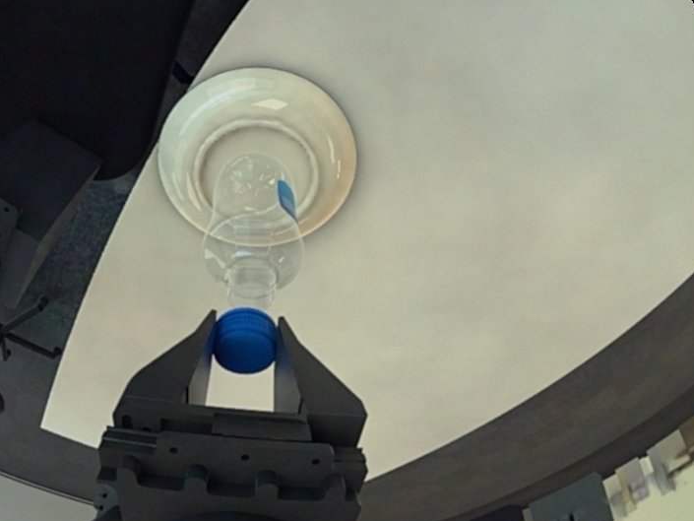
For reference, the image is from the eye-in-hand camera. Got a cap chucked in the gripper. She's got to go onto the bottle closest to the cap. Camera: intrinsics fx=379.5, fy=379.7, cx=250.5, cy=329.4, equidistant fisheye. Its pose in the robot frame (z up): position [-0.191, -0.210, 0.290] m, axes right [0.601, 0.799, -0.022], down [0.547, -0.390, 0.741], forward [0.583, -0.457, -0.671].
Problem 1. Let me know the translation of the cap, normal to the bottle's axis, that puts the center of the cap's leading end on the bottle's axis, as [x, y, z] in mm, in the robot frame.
[0.2, 2.8, 0.0]
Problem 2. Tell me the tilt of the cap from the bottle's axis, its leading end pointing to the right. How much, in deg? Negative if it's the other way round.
0
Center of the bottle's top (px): [251, 298]
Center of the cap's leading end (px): [245, 331]
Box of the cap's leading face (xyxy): [214, 307, 277, 352]
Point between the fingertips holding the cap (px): [248, 324]
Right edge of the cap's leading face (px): [277, 332]
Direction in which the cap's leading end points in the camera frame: [0.02, -0.69, 0.73]
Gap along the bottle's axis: 23.0 mm
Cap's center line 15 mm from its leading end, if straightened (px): [244, 354]
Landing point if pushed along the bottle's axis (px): [247, 300]
